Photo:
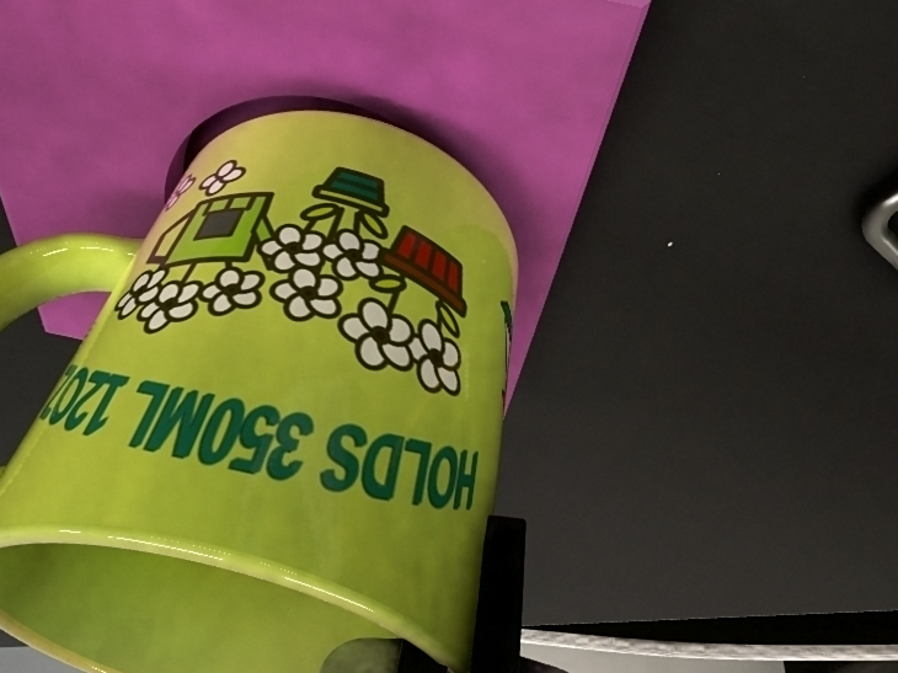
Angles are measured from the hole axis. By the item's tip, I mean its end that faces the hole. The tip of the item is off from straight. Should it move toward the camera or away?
away

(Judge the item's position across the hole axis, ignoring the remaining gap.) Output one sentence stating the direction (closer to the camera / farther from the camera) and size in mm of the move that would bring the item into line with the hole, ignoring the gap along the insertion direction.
Move it 7.8 mm farther from the camera.

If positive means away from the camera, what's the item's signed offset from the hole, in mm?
-7.8 mm

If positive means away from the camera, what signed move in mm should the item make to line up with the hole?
+7.8 mm

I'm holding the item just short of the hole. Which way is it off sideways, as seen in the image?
Right.
